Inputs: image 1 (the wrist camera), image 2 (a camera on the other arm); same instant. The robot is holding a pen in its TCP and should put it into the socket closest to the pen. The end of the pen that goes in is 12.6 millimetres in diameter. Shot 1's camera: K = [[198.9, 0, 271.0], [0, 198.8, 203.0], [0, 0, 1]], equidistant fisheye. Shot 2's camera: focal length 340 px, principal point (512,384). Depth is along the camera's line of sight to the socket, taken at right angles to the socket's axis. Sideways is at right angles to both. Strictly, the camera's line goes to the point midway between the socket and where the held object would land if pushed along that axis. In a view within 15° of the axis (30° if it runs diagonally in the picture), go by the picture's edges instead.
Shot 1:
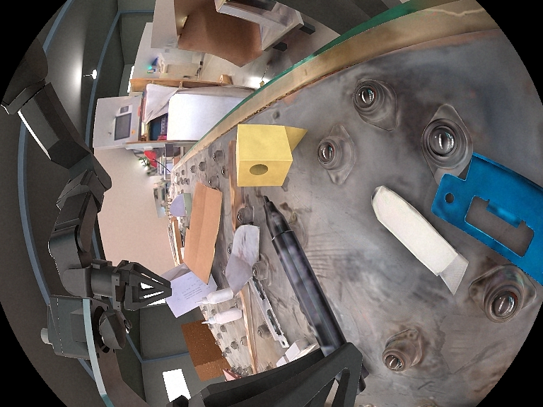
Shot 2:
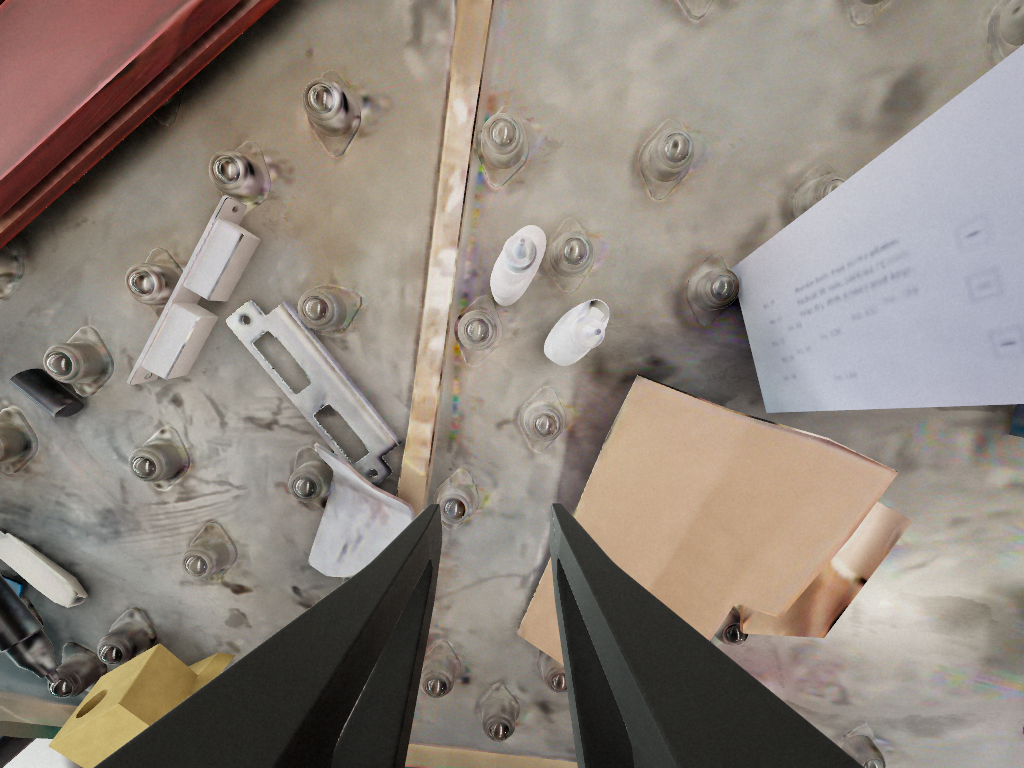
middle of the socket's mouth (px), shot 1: (258,169)
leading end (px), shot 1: (264,195)
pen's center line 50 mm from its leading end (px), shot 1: (296,265)
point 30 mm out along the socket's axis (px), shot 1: (263,207)
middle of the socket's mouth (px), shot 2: (92,703)
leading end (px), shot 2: (57,681)
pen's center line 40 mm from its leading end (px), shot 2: (11,625)
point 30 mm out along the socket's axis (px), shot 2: (50,673)
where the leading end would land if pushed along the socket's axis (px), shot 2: (89,703)
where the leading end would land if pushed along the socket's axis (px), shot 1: (260,168)
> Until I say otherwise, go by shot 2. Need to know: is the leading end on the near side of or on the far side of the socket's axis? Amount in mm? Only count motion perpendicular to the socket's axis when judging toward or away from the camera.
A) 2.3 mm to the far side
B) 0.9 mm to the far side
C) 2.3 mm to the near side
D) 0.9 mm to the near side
A
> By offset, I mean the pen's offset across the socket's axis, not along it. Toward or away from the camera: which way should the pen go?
Toward the camera
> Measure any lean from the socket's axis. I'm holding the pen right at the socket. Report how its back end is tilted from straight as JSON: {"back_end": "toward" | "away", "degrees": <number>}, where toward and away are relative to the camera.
{"back_end": "away", "degrees": 13}
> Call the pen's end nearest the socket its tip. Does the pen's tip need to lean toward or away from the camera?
It needs to lean away from the camera.
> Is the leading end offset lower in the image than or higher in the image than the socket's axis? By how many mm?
lower, 0.7 mm
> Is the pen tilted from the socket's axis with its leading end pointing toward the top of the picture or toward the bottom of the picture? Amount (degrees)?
down, 9°
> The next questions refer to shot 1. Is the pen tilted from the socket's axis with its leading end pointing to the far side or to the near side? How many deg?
far side, 1°
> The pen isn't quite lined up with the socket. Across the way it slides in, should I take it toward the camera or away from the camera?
away
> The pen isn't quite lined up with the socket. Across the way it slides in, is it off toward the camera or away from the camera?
toward
